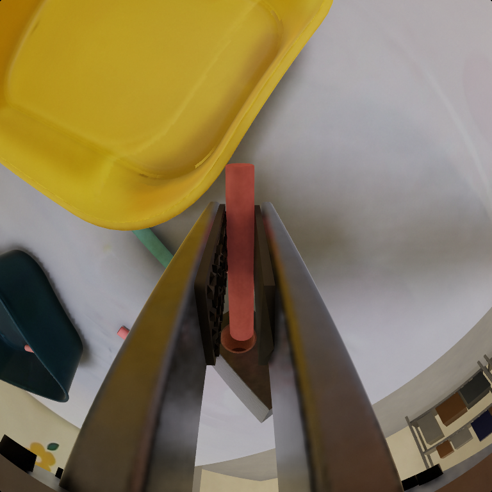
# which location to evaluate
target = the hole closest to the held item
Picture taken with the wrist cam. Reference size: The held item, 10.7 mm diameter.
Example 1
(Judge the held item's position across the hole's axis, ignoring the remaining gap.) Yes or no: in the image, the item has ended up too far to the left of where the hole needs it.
No
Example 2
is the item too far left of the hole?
no
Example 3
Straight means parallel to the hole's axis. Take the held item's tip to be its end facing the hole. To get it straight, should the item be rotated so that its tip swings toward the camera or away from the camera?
Away from the camera
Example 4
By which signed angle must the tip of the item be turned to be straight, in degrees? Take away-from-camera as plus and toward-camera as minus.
+14°
